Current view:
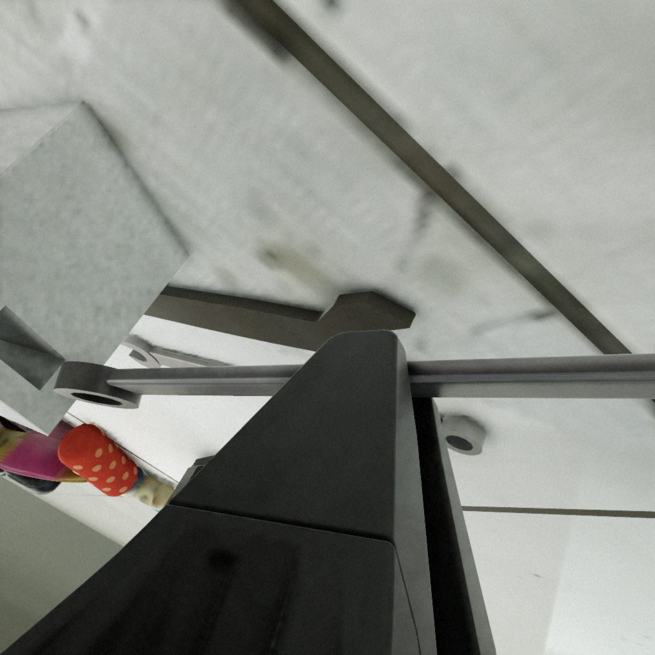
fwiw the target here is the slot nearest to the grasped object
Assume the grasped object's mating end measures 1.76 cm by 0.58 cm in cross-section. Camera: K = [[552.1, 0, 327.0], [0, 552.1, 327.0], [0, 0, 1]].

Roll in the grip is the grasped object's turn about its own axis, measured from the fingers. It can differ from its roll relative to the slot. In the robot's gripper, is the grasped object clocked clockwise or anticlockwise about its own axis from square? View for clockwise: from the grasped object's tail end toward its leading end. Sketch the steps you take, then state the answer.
Across its leading end, its midline runs from (72, 398) to (79, 374)
Square in the fingers, that would run from (68, 397) to (83, 375)
So it's rolled about 19° anticlockwise
=> anticlockwise
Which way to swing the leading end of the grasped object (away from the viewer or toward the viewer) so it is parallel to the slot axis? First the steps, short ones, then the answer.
If it were straight, the grasped object would be seen about 37° from end-on
It's seen about 33° from end-on
Its tail end leans 37 - 33 = 4° toward the viewer, so its leading end points away from the viewer
=> toward
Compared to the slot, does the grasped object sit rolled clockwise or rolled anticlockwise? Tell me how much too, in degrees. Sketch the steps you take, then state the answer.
Across its leading end, its midline runs from (72, 398) to (79, 374)
Matched to the slot, that would run from (68, 397) to (83, 375)
So it's rolled about 19° anticlockwise
=> 19° anticlockwise
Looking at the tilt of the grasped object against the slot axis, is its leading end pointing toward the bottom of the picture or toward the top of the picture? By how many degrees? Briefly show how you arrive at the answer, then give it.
Leading end at (76, 386)
50 mm back along its center line: (245, 385)
If it were straight, that would be at (245, 442)
The difference has a component of 54.3 px toward the top of the picture
At about 5.66 px/mm, that's 54.3 / 5.66 = 9.6 mm
Its tail end leans asin(9.6 / 50) = 11° that way, so its leading end points toward the bottom of the picture
=> 11° down
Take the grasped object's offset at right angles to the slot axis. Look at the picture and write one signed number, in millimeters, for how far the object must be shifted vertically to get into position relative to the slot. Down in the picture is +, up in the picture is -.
-4.4 mm
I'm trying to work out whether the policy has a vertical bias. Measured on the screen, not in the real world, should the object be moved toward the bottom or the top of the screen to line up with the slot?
Top
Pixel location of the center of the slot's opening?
(23, 349)
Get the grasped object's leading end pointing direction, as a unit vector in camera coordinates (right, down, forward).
[-0.85, 0.06, 0.53]
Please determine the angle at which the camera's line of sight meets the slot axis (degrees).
32
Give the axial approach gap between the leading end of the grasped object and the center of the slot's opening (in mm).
22.7
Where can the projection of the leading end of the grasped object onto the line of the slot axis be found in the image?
(79, 366)
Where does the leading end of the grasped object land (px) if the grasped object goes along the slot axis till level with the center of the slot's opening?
(20, 367)
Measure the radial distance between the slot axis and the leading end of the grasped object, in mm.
4.6
